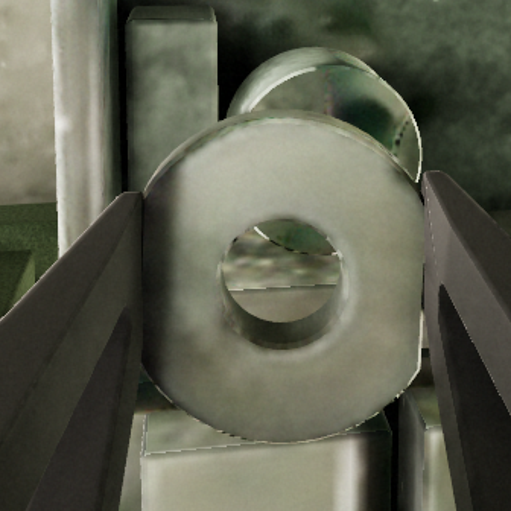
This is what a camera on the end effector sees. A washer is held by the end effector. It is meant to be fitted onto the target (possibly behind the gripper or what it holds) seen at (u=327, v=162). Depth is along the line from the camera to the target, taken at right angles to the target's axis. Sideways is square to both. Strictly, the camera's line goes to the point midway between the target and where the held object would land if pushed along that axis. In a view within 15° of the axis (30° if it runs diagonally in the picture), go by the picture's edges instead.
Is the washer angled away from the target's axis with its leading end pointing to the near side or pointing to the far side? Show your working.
Leading end at (281, 262)
10 mm back along its center line: (281, 294)
If it were straight, that would be at (290, 298)
The difference has a component of 7.1 px to the near side
At about 6.94 px/mm, that's 7.1 / 6.94 = 1.0 mm
Its rear end leans asin(1.0 / 10) = 6° that way, so its leading end points to the far side
Answer: far side
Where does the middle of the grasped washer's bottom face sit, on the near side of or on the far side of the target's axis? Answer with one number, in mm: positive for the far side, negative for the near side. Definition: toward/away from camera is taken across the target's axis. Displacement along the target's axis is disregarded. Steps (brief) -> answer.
Leading end at (281, 262), target at (327, 162)
Gap along the axis ≈ 41.7 mm
Pushed straight on, it lands at (255, 164)
Its miss has a component of 26.6 px to the near side
Scale that way ≈ 4.7 px/mm
Offset = 26.6 / 4.7 = 5.7 mm
Answer: -5.7
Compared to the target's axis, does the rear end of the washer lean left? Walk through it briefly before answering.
Leading end at (281, 262)
10 mm back along its center line: (281, 294)
If it were straight, that would be at (290, 298)
The difference has a component of 7.7 px left
At about 7.52 px/mm, that's 7.7 / 7.52 = 1.0 mm
Its rear end leans asin(1.0 / 10) = 6° that way, so its leading end points right
Answer: yes
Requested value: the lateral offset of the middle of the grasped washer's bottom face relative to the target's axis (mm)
14.9 mm
